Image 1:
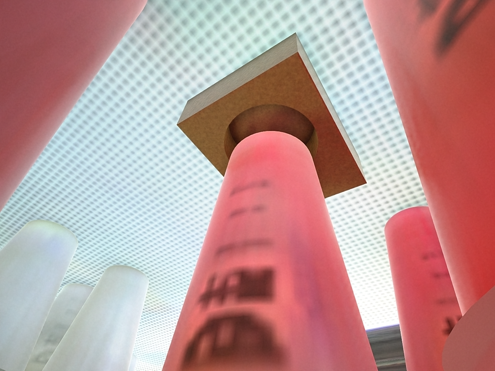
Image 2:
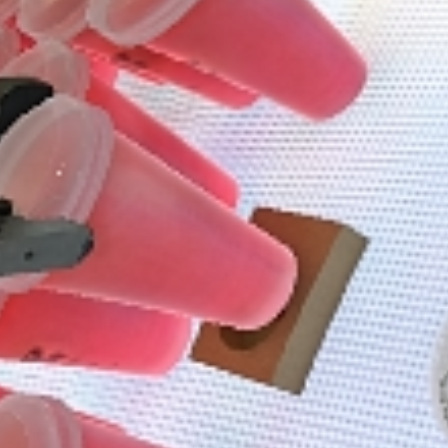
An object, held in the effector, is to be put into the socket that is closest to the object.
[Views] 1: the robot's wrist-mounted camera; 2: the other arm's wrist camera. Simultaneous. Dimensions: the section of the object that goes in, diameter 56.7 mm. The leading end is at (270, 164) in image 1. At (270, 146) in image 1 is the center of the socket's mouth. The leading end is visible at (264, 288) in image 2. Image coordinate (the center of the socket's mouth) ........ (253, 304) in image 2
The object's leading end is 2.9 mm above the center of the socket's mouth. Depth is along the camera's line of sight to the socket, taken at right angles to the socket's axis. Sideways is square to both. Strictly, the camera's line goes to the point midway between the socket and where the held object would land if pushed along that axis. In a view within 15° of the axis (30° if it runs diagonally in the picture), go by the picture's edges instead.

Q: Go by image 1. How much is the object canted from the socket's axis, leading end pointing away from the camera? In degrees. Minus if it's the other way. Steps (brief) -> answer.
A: Leading end at (270, 164)
50 mm back along its center line: (270, 223)
If it were straight, that would be at (268, 223)
The difference has a component of 0.9 px nearer to the camera
At about 1.22 px/mm, that's 0.9 / 1.22 = 0.7 mm
Its back end leans asin(0.7 / 50) = 1° that way, so its leading end points further from the camera
So: 1
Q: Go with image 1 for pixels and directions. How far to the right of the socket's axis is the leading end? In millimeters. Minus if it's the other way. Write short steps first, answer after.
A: Leading end at (270, 164), socket at (270, 146)
Gap along the axis ≈ 2.9 mm
Pushed straight in, it lands at (270, 161)
Its miss has a component of 1.0 px to the right
Scale that way ≈ 1.56 px/mm
Offset = 1.0 / 1.56 = 0.6 mm
So: 0.6
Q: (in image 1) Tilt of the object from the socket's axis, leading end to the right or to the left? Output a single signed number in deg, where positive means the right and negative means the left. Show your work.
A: Leading end at (270, 164)
50 mm back along its center line: (270, 223)
If it were straight, that would be at (268, 223)
The difference has a component of 1.6 px to the right
At about 1.9 px/mm, that's 1.6 / 1.9 = 0.8 mm
Its back end leans asin(0.8 / 50) = 1° that way, so its leading end points to the left
So: -1
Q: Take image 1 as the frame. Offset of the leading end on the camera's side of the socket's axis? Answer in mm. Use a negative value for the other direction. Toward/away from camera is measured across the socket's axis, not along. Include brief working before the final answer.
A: Image 1: leading end at (270, 164), socket at (270, 146)
Image 2: leading end at (264, 288), socket at (253, 304)
Let g be the gap along the axis, d the offset away from image 1's camera, and s the offset to the right in image 1
s ≈ 0.6 mm
In image 1 it looks 11.4 mm out along the axis: 0.58 g + 0.81 d = 11.4
In image 2 it looks -1.3 mm out along the axis: 0.72 g - 0.32 d + 0.61 s = -1.3
Solving: g = 3.0 mm, d = 11.9 mm
So: -11.9
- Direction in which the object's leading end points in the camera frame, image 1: [0.06, -0.67, 0.74]
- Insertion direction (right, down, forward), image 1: [0.08, -0.68, 0.73]
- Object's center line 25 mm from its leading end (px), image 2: (237, 276)
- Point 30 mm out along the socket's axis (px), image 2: (222, 291)
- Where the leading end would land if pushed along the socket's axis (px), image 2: (267, 289)
